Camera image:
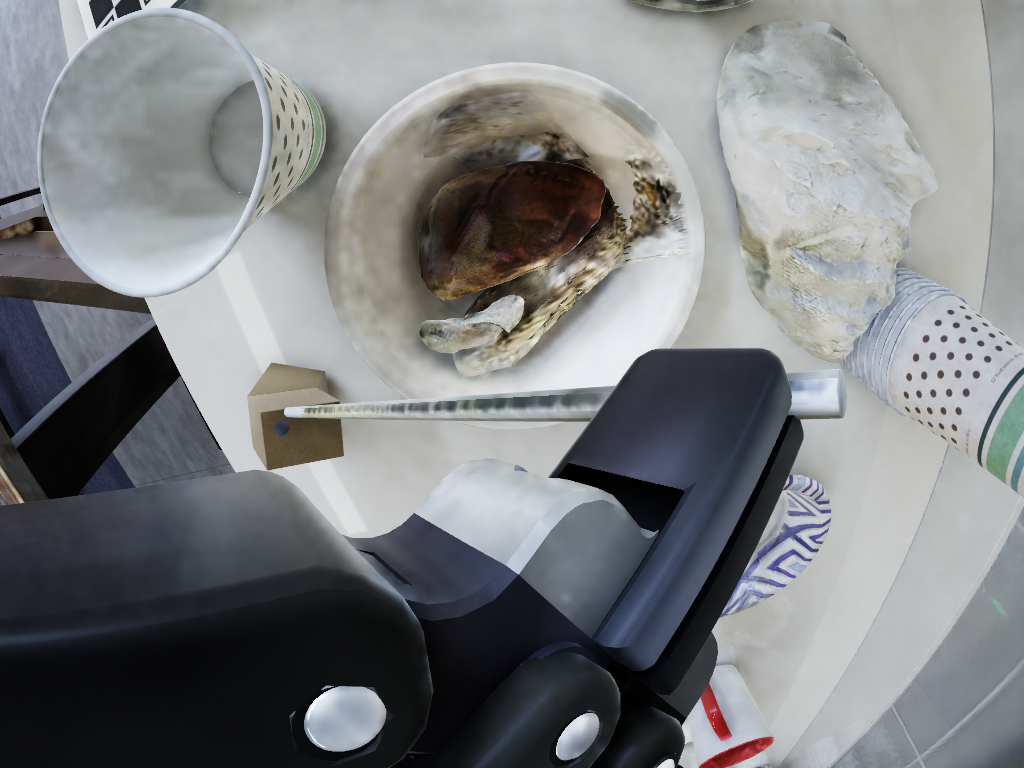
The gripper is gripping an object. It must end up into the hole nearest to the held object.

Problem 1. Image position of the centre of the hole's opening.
(282, 428)
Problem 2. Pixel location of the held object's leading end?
(288, 412)
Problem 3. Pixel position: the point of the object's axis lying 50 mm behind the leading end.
(327, 411)
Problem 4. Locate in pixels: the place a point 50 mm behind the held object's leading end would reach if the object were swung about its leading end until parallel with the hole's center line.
(321, 441)
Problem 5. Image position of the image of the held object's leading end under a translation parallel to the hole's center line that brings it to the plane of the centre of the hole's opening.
(287, 410)
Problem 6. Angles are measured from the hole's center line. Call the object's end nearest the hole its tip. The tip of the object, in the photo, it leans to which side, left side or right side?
left
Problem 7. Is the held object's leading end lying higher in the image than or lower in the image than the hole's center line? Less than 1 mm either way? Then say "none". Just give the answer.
higher
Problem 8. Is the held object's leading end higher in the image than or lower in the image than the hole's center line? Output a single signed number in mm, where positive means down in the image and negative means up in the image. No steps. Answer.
-8
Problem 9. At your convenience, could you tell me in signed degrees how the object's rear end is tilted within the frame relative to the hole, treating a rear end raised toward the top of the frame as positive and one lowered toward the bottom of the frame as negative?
+12°
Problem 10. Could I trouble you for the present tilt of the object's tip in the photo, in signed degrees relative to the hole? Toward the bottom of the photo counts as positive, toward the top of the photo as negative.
+12°
